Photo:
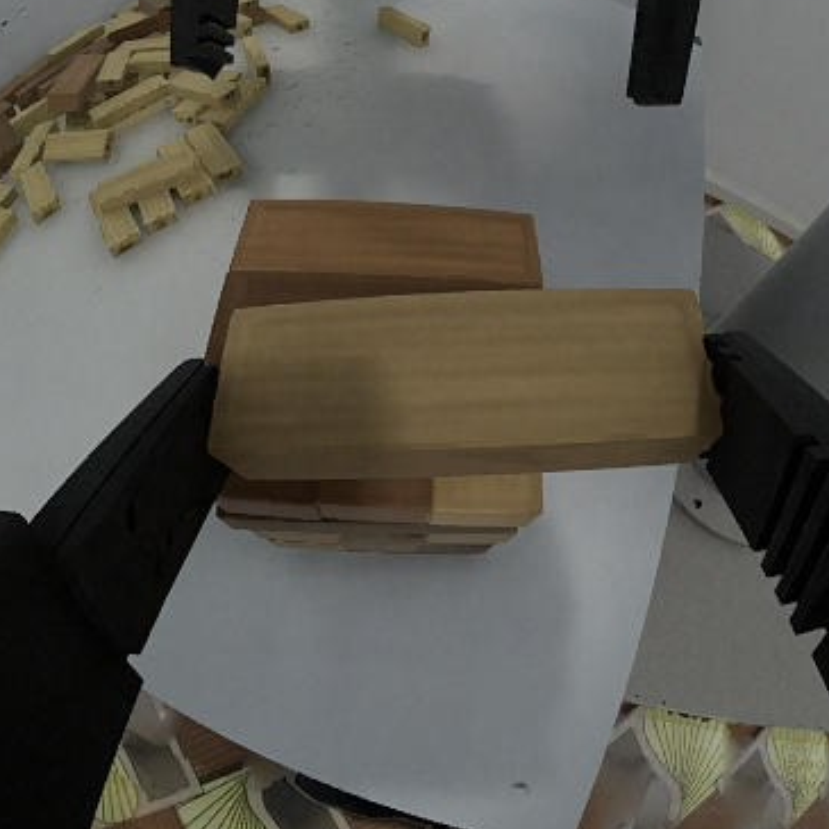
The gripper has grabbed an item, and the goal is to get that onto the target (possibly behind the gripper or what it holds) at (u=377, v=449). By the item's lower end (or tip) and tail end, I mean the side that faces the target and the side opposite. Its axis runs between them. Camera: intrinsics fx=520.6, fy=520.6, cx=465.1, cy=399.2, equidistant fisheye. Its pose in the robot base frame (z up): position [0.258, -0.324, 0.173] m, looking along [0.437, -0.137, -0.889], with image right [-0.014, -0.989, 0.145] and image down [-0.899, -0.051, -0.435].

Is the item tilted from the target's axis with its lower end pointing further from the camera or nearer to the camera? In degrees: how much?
Further, 3°

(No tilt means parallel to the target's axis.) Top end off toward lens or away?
toward

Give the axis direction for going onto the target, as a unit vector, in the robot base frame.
[0.00, 0.00, -1.00]

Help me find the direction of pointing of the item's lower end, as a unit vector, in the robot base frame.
[0.03, -0.18, -0.98]

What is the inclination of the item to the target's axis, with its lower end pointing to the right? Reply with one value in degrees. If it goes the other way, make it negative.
+10

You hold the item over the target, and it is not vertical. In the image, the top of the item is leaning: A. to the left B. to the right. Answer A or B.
A

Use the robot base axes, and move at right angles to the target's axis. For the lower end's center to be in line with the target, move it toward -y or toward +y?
+y

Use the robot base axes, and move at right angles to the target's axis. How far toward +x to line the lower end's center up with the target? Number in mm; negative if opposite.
+2.4

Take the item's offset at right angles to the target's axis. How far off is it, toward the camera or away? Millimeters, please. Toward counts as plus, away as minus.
+0.9 mm

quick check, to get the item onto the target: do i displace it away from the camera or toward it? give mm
away from the camera, 0.9 mm

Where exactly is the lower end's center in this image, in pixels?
x=466, y=404

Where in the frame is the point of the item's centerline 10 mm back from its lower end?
x=463, y=373

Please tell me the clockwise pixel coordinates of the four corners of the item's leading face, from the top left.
x=262, y=351, x=669, y=333, x=695, y=463, x=245, y=480

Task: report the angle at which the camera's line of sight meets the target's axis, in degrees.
20°

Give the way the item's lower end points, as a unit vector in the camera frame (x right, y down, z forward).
[0.04, 0.41, 0.91]

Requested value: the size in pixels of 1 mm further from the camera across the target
4.8

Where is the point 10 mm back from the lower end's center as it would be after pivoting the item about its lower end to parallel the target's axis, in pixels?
x=477, y=371

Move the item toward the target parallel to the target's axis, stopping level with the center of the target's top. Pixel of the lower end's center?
x=445, y=464
